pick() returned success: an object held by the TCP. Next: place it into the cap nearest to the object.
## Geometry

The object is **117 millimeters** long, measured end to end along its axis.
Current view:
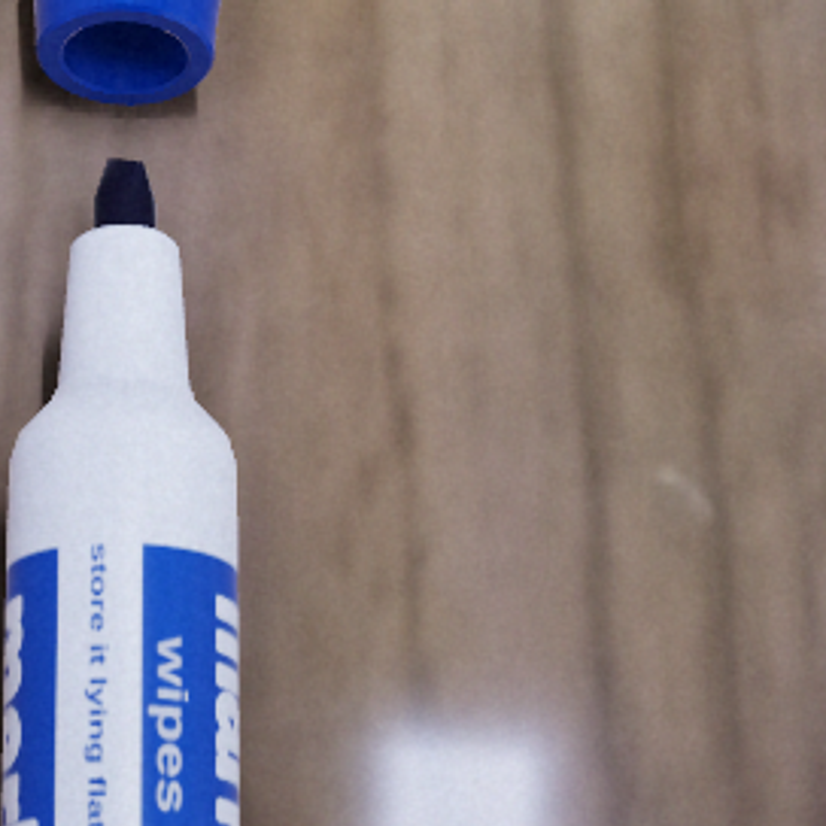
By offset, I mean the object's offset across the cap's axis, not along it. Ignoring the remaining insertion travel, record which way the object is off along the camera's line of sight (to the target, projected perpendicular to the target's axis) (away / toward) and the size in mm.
Toward, 5 mm
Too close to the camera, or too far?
Too close.
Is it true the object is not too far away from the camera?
Yes
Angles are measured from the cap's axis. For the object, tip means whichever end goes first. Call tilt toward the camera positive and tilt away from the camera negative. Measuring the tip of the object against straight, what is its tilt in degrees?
+3°
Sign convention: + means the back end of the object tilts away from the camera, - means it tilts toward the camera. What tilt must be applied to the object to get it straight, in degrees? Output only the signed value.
-3
